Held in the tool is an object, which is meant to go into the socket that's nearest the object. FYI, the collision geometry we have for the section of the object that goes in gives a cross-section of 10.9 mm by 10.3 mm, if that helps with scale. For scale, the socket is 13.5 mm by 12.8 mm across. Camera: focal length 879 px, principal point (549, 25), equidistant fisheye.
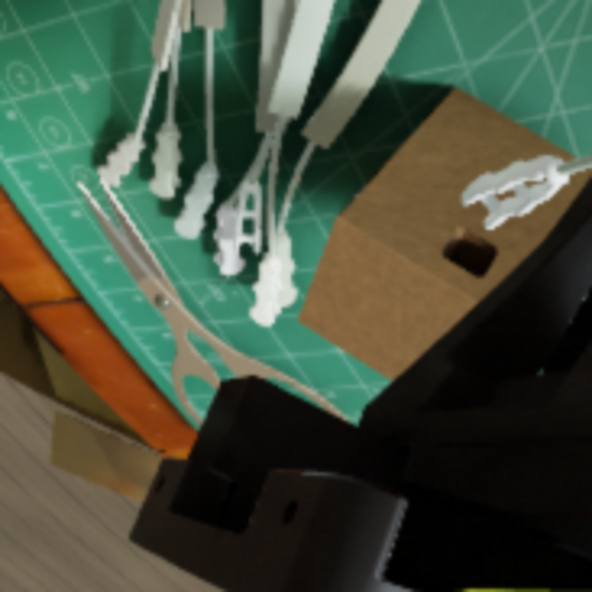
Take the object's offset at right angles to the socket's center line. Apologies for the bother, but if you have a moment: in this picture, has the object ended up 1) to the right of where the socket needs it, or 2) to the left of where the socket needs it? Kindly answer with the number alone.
2

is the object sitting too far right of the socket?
no

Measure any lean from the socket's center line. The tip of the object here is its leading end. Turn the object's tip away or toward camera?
toward

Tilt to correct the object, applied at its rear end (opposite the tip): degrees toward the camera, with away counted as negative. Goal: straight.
-23°

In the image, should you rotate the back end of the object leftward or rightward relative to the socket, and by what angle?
Leftward, 21°

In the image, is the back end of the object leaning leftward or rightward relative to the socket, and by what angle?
Rightward, 21°

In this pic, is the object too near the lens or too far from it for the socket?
Too near
